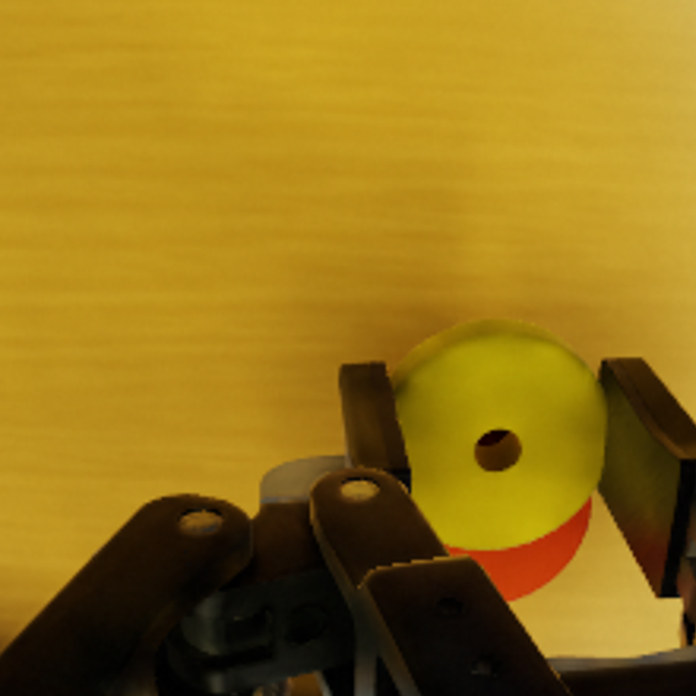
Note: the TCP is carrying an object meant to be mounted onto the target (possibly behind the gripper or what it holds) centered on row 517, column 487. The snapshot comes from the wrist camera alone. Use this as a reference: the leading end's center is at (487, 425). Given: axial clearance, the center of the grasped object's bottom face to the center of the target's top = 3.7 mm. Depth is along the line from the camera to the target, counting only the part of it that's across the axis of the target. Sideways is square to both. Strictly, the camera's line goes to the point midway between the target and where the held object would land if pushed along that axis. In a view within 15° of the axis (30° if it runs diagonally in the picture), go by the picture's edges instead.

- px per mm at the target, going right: 5.8
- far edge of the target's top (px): (518, 603)
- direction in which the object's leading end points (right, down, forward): [-0.02, -0.39, 0.92]
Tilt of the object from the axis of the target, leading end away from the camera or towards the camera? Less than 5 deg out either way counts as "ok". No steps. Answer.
ok
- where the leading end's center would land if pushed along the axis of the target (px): (483, 416)
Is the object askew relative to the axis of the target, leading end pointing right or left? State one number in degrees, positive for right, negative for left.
0
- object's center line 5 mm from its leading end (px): (493, 438)
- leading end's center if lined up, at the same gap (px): (490, 527)
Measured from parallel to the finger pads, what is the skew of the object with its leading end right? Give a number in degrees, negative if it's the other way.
0
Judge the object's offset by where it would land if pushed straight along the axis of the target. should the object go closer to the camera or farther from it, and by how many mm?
farther from the camera, 18.2 mm
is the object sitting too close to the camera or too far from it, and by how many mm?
too close to the camera, 18.2 mm
